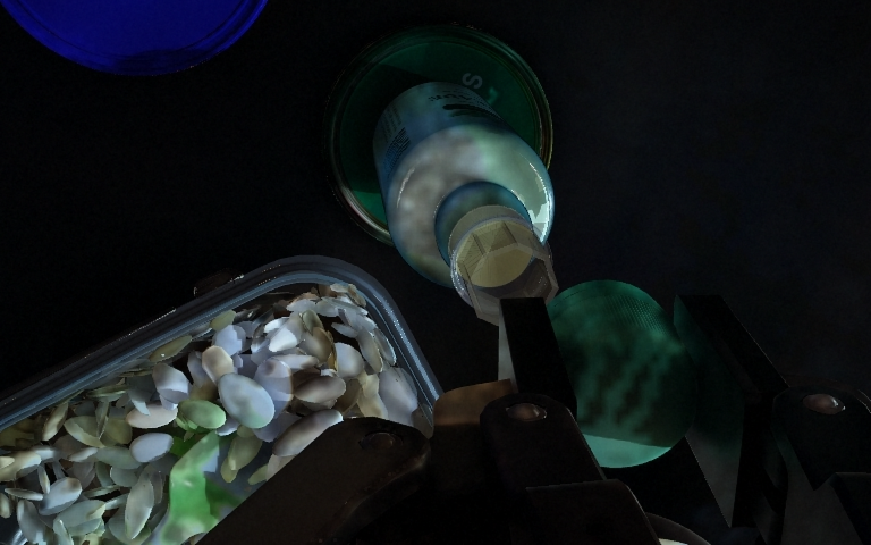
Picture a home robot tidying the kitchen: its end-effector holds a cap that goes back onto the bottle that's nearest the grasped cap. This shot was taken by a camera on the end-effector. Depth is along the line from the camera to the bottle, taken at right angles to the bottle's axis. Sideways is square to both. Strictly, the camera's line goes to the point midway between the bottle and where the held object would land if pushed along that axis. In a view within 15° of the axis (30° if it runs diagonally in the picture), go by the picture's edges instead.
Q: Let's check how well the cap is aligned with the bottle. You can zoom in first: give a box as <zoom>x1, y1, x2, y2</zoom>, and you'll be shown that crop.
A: <zoom>420, 120, 730, 430</zoom>
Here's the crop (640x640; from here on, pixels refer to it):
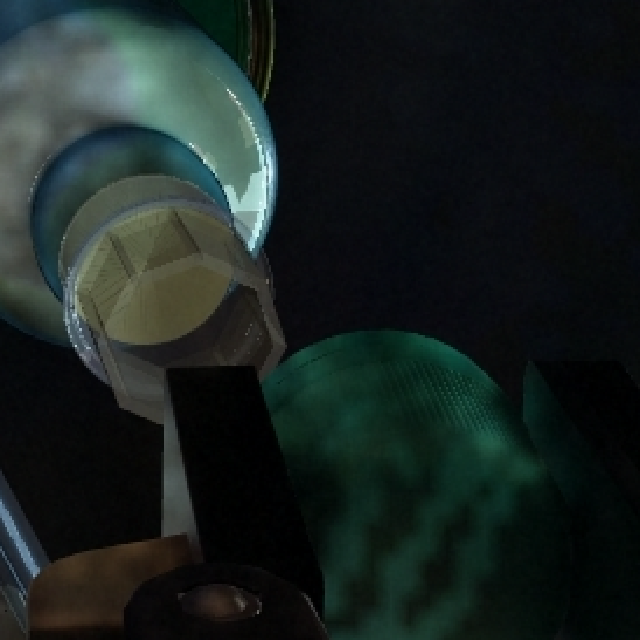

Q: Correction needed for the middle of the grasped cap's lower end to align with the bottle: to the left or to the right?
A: left

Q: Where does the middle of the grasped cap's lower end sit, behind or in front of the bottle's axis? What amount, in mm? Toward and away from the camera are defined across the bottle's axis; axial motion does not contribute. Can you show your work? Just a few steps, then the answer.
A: Leading end at [369, 464], bottle at [192, 344]
Gap along the axis ≈ 47.4 mm
Pushed straight on, it lands at [255, 291]
Its miss has a component of 13.5 px toward the viewer
Scale that way ≈ 8.64 px/mm
Offset = 13.5 / 8.64 = 1.6 mm
Final answer: in front, 1.6 mm

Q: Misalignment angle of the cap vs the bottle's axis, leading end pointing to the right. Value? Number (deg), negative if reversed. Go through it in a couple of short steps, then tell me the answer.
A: Leading end at [369, 464]
20 mm back along its center line: [416, 576]
If it were straight, that would be at [437, 566]
The difference has a component of 23.4 px to the left
At about 13.14 px/mm, that's 23.4 / 13.14 = 1.8 mm
Its tail end leans asin(1.8 / 20) = 5° that way, so its leading end points to the right
Final answer: 5

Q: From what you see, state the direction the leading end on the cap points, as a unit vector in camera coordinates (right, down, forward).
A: [-0.03, -0.36, 0.93]

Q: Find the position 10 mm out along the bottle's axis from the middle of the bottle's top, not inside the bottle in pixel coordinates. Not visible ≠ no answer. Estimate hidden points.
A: [209, 377]
